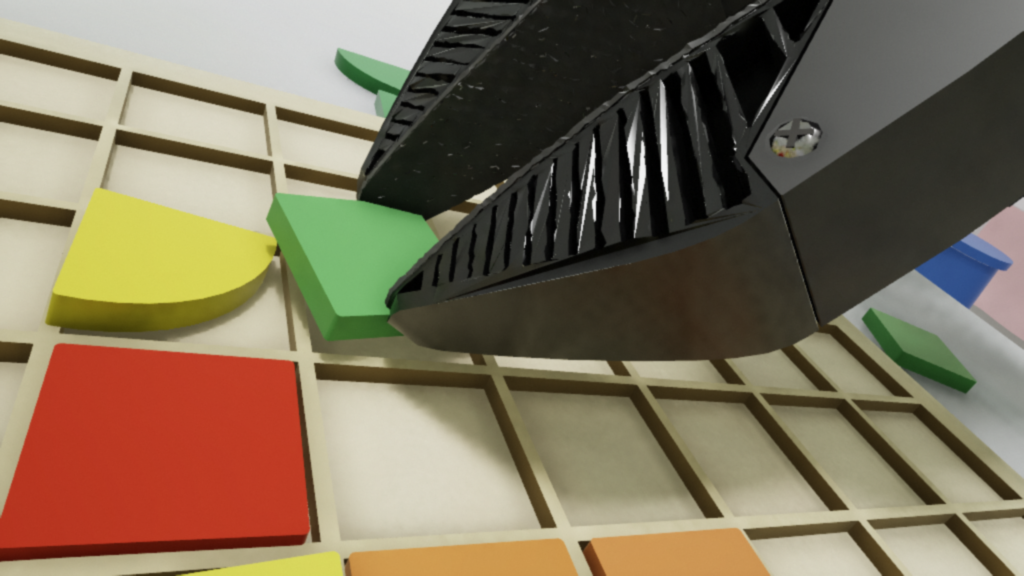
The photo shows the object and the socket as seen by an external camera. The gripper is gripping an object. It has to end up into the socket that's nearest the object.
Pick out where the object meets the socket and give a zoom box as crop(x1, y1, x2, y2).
crop(150, 70, 610, 530)
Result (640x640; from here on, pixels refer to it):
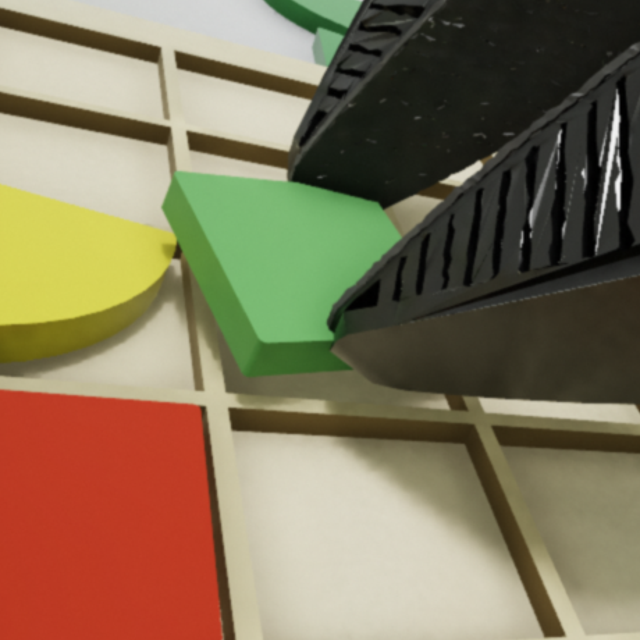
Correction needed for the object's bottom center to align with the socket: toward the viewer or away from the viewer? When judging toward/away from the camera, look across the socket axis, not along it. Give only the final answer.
away
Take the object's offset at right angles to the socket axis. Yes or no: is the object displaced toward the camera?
Yes
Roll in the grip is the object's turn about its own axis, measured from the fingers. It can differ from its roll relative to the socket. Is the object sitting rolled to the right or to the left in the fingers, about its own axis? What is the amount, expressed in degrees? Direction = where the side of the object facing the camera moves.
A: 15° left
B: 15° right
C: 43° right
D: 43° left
B
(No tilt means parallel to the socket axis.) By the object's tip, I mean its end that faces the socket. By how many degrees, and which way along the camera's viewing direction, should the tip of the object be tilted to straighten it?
3° toward the camera
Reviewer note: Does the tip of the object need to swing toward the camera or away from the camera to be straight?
The tip needs to swing 3° toward the camera.
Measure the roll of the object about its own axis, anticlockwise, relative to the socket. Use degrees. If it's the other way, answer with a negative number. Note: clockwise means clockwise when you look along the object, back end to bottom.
17
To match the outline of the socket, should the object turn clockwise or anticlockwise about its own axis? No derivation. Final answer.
clockwise
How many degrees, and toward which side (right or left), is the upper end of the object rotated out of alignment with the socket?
7° to the right
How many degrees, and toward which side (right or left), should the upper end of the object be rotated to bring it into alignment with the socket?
7° to the left
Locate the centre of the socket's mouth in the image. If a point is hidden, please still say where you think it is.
(331, 323)
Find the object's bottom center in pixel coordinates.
(307, 285)
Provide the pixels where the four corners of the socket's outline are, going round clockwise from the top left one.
(201, 241), (409, 272), (469, 412), (223, 393)
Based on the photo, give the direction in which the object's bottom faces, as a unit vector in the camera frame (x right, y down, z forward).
[-0.48, 0.72, 0.50]
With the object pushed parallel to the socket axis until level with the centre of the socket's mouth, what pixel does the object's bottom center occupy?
(296, 318)
